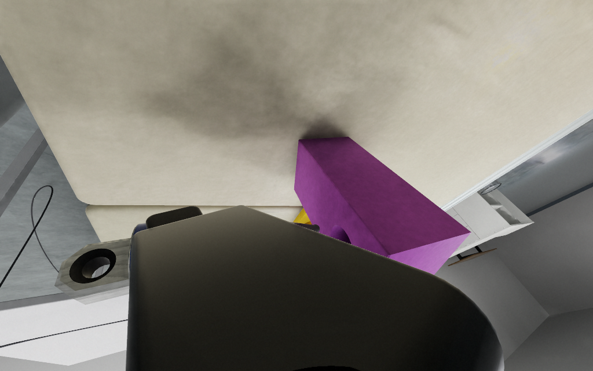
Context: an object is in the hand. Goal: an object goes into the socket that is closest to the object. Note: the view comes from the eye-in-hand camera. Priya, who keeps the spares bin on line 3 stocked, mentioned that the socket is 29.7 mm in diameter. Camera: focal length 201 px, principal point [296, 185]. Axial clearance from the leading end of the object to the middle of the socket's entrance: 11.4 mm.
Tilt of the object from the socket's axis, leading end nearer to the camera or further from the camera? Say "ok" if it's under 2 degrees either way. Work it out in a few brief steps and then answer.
If it were straight, the object would be seen about 68° from end-on
It's seen about 60° from end-on
Its back end leans 68 - 60 = 8° nearer to the camera, so its leading end points further from the camera
So: further
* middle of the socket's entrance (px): [340, 247]
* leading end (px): [319, 228]
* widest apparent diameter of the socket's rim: 48 px
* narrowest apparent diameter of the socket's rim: 20 px
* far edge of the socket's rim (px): [331, 248]
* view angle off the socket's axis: 64 degrees
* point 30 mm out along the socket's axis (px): [298, 258]
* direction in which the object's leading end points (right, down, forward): [0.90, -0.07, 0.44]
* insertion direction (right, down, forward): [0.95, -0.12, 0.30]
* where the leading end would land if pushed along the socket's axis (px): [334, 225]
